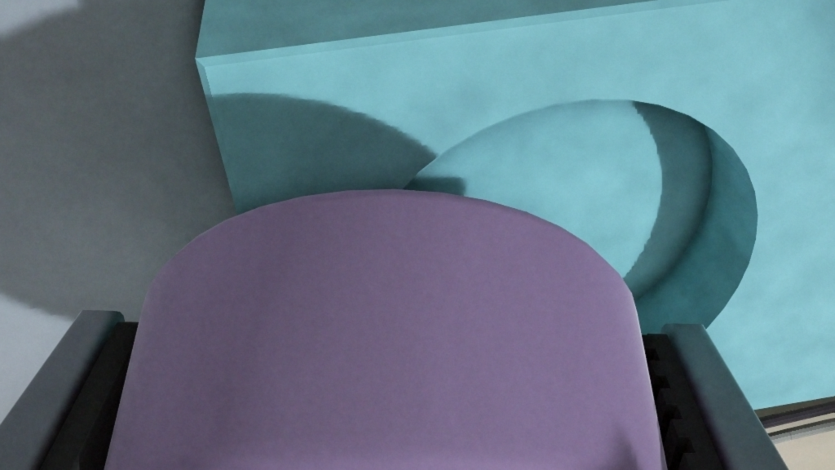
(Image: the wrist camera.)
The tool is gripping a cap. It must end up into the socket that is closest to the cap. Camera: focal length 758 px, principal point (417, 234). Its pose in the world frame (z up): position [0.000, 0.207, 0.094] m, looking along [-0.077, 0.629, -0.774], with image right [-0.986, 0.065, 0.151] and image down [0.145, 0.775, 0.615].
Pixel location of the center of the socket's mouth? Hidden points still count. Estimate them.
(559, 281)
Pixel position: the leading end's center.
(392, 331)
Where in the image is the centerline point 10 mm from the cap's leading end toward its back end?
(390, 412)
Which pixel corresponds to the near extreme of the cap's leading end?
(299, 190)
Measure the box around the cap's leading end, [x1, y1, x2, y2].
[148, 183, 632, 420]
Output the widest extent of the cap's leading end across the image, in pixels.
484
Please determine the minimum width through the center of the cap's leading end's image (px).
237
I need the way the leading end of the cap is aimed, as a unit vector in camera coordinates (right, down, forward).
[0.00, -0.82, 0.58]
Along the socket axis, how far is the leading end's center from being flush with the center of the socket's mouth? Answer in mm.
12.2 mm
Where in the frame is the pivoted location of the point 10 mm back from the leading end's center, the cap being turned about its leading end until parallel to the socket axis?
(403, 397)
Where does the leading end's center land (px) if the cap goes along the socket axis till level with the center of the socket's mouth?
(380, 264)
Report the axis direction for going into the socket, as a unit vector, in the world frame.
[0.00, 0.00, -1.00]
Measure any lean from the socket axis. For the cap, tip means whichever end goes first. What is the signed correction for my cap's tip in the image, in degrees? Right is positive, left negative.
-12°
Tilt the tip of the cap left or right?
Left
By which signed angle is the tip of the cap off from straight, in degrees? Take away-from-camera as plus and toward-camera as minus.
-14°
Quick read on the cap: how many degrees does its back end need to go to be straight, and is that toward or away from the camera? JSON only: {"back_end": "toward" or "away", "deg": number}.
{"back_end": "toward", "deg": 14}
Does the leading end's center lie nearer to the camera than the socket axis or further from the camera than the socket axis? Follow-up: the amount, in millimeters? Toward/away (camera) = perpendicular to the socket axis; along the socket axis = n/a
12.8 mm nearer
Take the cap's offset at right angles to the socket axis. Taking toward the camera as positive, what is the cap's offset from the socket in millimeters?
12.8 mm
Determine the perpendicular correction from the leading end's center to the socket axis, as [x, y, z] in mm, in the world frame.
[-24.5, 7.9, 0.0]
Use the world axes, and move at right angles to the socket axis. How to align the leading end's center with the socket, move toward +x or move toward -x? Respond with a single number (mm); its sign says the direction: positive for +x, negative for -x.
-24.5
